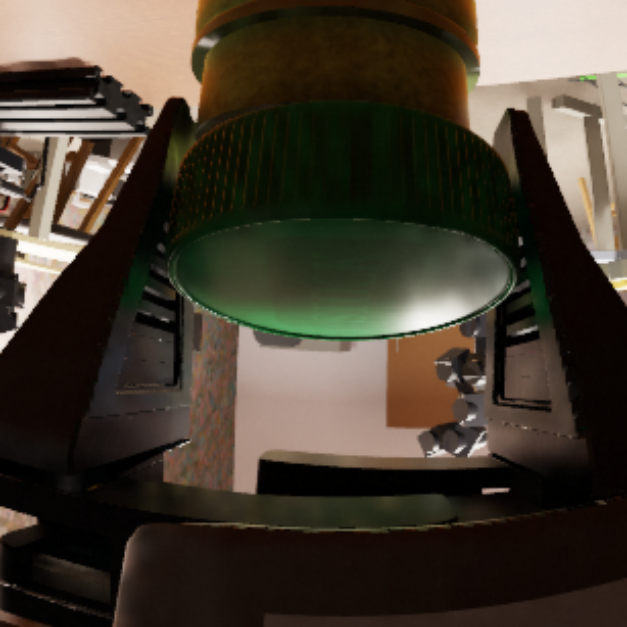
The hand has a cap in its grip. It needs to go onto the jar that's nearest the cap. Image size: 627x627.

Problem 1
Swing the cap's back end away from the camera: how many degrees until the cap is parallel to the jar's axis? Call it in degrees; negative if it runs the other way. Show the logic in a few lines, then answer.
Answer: If it were straight, the cap would be seen about 78° from end-on
It's seen about 61° from end-on
Its back end leans 78 - 61 = 17° nearer to the camera, so its leading end points further from the camera
=> +17
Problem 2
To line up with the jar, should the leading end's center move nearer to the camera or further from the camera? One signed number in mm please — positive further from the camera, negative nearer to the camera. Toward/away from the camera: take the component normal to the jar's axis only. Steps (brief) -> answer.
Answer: Leading end at (343, 203), jar at (333, 153)
Gap along the axis ≈ 12.0 mm
Pushed straight on, it lands at (345, 147)
Its miss has a component of 6.4 px nearer to the camera
Scale that way ≈ 1.34 px/mm
Offset = 6.4 / 1.34 = 4.8 mm
=> +4.8
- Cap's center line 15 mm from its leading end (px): (342, 270)
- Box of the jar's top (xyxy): [194, 103, 472, 185]
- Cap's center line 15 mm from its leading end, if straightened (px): (341, 276)
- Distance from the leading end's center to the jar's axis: 5.3 mm
